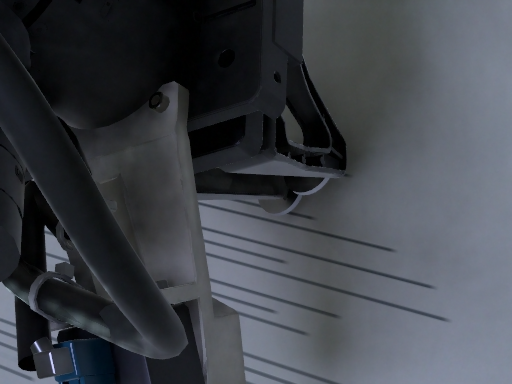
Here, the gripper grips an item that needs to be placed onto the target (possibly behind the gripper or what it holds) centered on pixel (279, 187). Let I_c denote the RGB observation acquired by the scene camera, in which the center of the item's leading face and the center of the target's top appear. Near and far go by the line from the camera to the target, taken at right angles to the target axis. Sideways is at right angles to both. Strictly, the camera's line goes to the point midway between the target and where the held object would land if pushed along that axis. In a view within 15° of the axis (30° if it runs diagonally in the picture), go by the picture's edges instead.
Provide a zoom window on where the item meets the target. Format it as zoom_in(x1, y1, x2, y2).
zoom_in(210, 80, 400, 270)
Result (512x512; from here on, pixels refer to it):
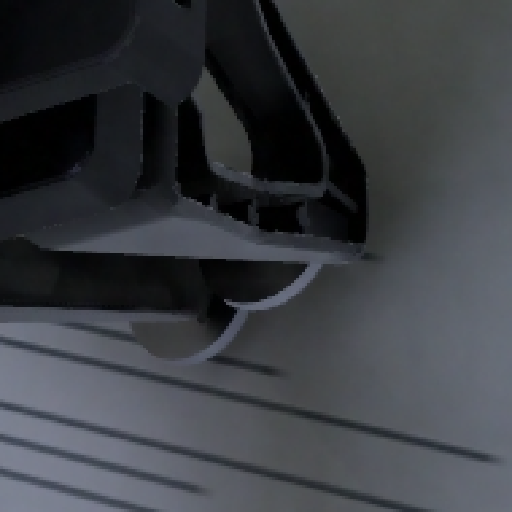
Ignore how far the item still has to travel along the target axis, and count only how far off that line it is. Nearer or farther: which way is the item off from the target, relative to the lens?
Nearer
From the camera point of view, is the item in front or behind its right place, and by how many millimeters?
In front, 11.2 mm
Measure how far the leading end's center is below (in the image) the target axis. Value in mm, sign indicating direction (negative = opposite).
-10.5
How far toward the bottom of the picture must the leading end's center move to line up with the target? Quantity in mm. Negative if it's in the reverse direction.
10.5
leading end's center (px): (274, 242)
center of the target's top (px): (185, 288)
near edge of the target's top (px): (236, 314)
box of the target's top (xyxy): [126, 216, 246, 361]
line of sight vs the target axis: 42.6 degrees
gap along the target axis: 0.9 mm
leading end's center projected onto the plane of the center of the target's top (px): (278, 244)
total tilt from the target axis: 6.0 degrees
